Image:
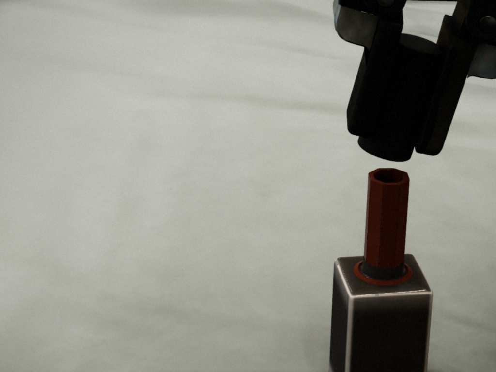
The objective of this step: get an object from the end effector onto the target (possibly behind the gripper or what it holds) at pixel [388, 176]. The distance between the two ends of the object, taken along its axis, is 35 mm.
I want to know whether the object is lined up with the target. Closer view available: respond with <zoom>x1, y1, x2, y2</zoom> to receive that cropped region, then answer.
<zoom>230, 40, 440, 250</zoom>
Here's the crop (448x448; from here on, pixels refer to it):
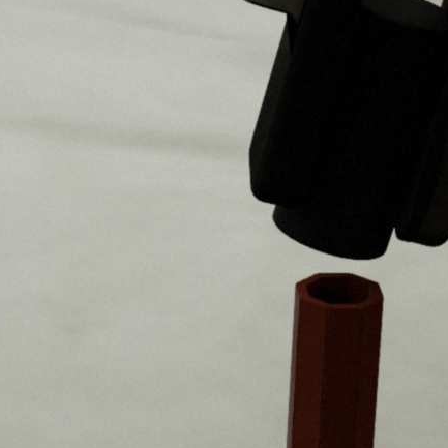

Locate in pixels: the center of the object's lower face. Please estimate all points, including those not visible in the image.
(328, 234)

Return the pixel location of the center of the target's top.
(339, 290)

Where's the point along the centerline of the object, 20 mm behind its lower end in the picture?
(370, 105)

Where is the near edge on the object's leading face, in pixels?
(328, 255)

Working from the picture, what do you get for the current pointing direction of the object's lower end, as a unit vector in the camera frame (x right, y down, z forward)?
[-0.26, 0.89, 0.38]

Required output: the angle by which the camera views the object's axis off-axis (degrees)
71 degrees

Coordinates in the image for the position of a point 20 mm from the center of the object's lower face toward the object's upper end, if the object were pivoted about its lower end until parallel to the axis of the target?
(336, 103)

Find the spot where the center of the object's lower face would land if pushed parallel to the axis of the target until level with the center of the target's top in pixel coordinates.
(326, 276)

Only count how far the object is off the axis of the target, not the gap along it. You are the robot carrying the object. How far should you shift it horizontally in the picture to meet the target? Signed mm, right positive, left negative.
+1.9 mm

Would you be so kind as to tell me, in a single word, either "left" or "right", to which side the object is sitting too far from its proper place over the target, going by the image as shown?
left

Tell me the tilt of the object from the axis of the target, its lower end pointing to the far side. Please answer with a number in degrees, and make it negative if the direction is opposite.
-4

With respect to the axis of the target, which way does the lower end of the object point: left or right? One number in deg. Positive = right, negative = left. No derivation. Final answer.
-14

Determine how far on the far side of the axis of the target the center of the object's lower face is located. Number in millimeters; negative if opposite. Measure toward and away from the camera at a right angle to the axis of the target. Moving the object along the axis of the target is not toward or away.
4.4

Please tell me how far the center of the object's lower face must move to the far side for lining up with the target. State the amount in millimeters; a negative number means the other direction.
-4.4
